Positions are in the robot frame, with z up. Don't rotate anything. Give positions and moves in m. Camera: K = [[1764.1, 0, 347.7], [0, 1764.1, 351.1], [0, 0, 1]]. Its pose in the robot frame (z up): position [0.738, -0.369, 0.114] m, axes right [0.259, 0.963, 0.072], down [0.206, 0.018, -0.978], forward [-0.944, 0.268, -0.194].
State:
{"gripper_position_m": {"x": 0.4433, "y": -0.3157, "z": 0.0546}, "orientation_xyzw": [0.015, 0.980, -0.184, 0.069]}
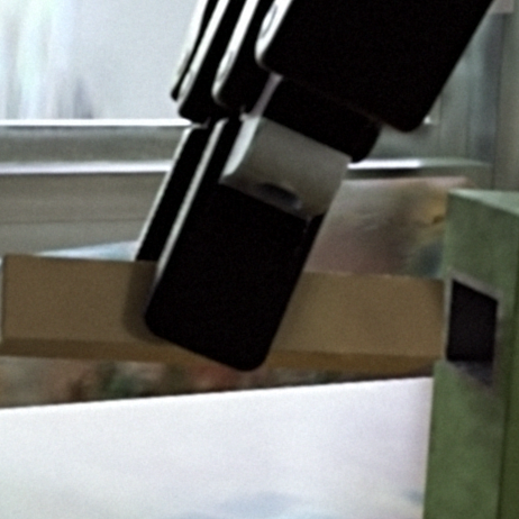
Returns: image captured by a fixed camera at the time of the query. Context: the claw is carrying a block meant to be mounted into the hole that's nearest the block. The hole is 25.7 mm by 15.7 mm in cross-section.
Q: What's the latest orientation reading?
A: [0.015, 0.980, -0.184, 0.069]
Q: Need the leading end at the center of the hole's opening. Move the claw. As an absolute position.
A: {"x": 0.4430, "y": -0.3067, "z": 0.0541}
